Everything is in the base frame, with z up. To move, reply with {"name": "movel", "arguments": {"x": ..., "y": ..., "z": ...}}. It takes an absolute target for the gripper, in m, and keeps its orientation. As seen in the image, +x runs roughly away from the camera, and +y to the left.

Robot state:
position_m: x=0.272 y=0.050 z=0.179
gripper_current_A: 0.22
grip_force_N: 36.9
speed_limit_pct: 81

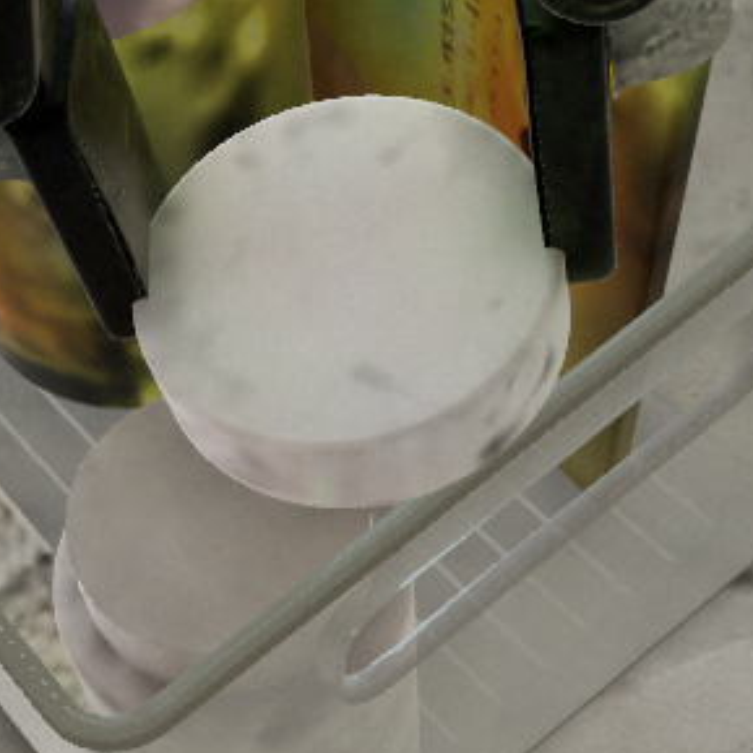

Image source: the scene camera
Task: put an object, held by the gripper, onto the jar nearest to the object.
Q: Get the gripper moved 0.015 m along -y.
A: {"name": "movel", "arguments": {"x": 0.272, "y": 0.035, "z": 0.179}}
